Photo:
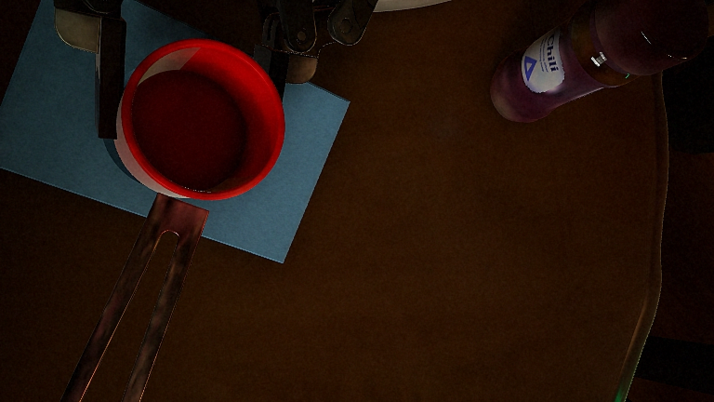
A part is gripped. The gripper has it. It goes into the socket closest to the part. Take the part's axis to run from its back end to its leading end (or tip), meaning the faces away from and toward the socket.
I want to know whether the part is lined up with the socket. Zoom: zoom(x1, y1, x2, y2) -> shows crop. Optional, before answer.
zoom(50, 0, 340, 290)
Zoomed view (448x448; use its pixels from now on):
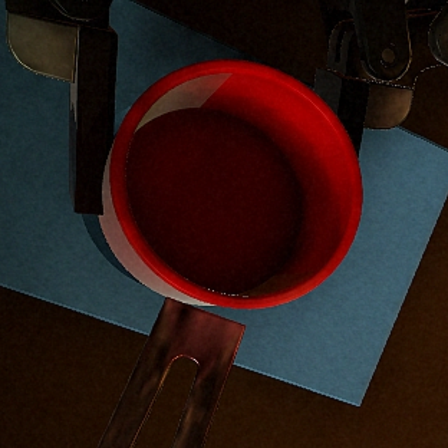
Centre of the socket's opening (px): (187, 197)
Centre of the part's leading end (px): (209, 204)
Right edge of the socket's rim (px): (288, 196)
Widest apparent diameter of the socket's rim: 213 px
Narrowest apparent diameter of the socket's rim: 196 px
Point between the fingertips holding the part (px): (211, 220)
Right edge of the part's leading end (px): (307, 206)
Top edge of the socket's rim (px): (181, 95)
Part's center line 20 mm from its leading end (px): (229, 194)
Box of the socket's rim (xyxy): [79, 95, 288, 294]
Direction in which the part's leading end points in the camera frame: [-0.52, -0.01, 0.86]
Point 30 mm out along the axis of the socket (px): (177, 199)
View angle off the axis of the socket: 5°
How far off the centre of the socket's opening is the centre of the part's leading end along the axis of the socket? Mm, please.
Unclear from nearly end-on: probably 14 to 37 mm. A look from the side would settle it.
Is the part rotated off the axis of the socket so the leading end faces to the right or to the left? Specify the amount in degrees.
15° left
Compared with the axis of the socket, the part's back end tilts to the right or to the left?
Right
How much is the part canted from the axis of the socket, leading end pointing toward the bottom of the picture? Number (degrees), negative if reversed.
+8
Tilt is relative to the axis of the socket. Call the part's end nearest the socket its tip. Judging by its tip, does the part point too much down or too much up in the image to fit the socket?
down
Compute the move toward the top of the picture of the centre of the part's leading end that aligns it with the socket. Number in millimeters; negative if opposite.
+1.2
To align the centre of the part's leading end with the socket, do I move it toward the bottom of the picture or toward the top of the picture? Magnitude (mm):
1.2 mm up
